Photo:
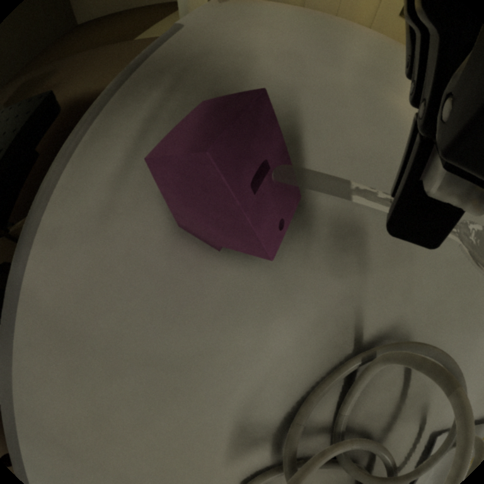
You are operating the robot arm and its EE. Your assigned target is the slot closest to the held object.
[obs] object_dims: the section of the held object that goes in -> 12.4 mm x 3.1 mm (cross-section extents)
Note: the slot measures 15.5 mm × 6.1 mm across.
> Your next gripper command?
Tilt the held object's rear end 10° up in the image and 8° towards the camera, pivoting on its leading end. Turn it 9° counterclockwise, as seen from its rear end. Move the held object 1.9 mm down in the image and 6.2 mm towards the camera. Then push it straight in.
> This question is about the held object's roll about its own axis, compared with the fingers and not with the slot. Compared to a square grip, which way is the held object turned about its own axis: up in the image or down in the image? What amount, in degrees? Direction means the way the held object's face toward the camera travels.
2° up
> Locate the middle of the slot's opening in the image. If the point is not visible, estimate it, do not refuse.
[260, 175]
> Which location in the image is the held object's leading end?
[273, 171]
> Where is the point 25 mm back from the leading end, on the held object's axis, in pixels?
[334, 188]
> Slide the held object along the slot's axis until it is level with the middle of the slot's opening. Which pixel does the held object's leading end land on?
[268, 171]
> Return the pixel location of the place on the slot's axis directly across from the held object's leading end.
[265, 175]
